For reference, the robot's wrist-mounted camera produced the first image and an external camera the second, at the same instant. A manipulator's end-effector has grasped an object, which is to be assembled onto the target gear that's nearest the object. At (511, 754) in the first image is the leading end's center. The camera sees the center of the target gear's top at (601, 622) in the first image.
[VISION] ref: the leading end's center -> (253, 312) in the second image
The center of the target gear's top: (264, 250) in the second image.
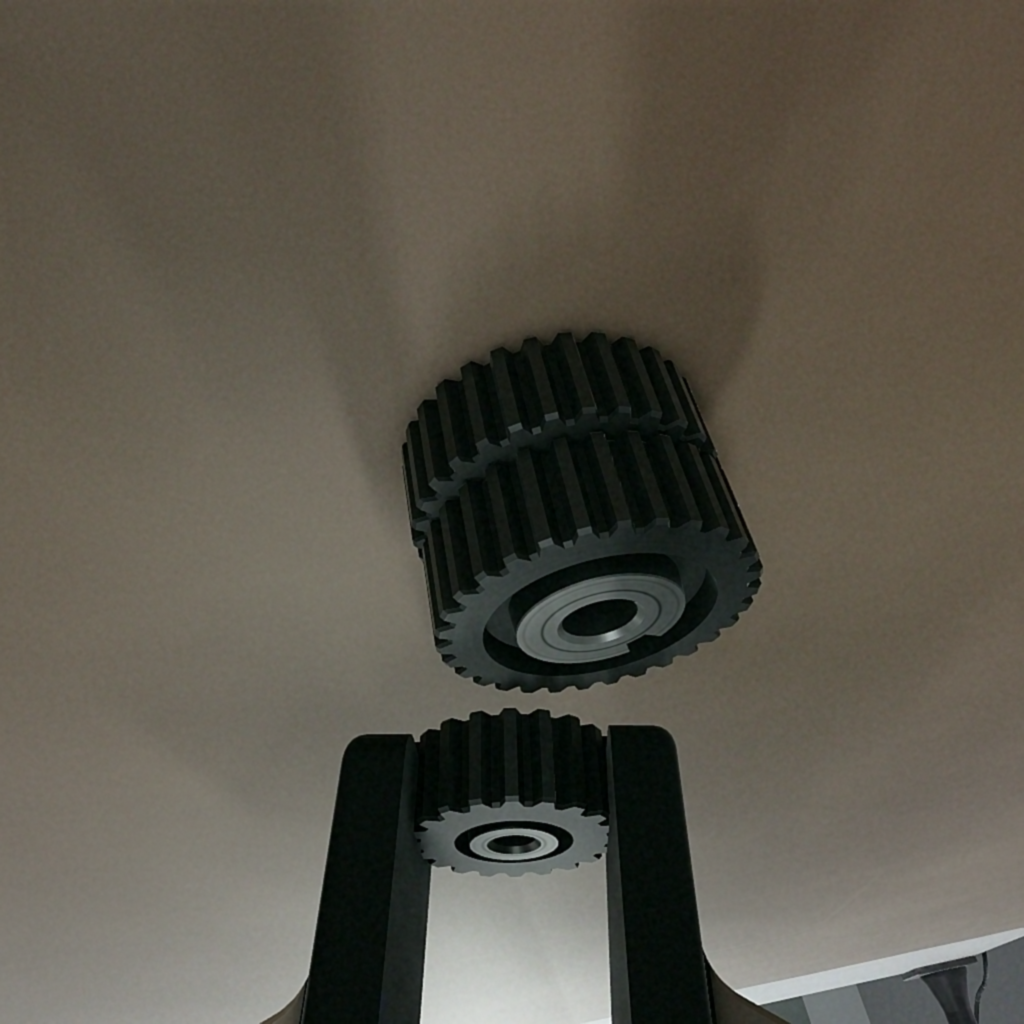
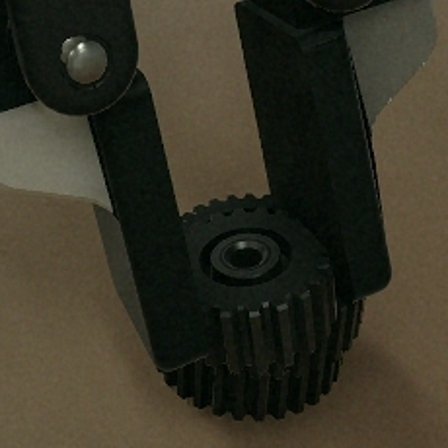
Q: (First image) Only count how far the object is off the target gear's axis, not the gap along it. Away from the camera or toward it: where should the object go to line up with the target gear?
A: Toward it
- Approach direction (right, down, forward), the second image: [-0.02, 0.90, 0.44]
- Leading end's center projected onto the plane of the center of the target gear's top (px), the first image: (503, 710)
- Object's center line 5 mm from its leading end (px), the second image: (249, 283)
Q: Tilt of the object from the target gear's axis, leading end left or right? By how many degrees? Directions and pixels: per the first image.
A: 8.0° right
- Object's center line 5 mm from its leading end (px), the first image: (512, 799)
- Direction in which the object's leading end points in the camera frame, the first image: [-0.03, -0.76, 0.65]
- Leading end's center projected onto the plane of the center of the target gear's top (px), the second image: (250, 341)
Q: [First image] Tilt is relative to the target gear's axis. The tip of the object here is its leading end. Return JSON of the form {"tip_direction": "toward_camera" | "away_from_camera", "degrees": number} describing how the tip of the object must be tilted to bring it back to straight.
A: {"tip_direction": "toward_camera", "degrees": 5.8}
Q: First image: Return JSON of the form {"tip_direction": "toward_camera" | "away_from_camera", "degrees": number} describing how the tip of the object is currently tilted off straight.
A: {"tip_direction": "away_from_camera", "degrees": 5.8}
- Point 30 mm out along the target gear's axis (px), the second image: (278, 82)
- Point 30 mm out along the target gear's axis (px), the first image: (693, 961)
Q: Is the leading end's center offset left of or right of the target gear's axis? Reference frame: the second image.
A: Left
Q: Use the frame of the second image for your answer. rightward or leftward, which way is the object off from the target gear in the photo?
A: leftward
